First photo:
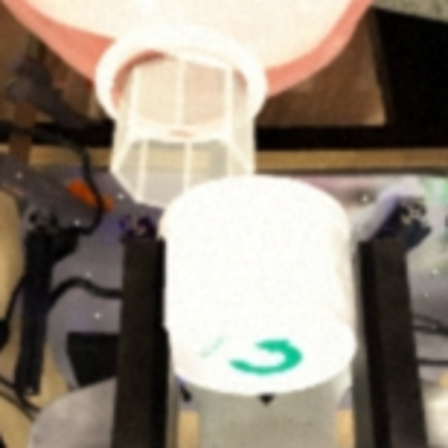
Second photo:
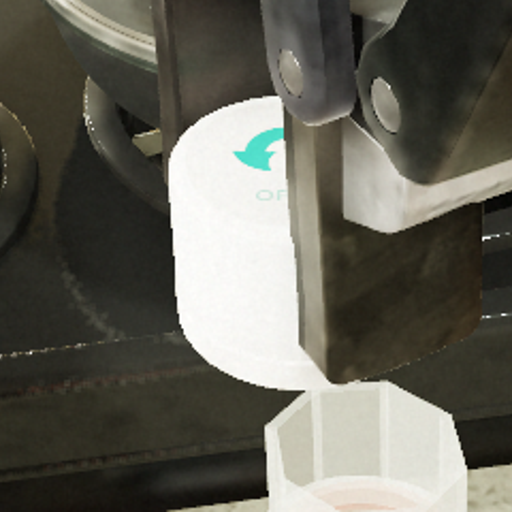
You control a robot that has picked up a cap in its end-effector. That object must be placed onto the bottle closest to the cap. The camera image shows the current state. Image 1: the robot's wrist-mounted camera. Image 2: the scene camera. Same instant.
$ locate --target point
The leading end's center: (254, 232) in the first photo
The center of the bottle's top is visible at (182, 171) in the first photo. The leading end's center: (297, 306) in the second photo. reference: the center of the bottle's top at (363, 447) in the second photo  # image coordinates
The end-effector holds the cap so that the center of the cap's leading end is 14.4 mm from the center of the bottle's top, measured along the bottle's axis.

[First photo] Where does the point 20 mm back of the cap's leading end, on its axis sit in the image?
(255, 338)
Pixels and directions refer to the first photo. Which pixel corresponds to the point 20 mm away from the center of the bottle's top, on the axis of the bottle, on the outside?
(177, 267)
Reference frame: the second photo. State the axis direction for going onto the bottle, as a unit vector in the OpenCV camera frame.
[0.13, 0.86, 0.49]
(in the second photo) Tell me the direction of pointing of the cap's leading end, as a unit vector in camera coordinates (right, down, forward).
[0.14, 0.86, 0.50]
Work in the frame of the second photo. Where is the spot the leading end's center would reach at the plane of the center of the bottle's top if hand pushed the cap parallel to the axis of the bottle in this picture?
(300, 391)
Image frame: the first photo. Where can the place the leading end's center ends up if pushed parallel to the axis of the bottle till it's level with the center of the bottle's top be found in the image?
(253, 164)
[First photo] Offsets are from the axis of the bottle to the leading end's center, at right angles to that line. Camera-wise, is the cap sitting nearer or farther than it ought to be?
nearer
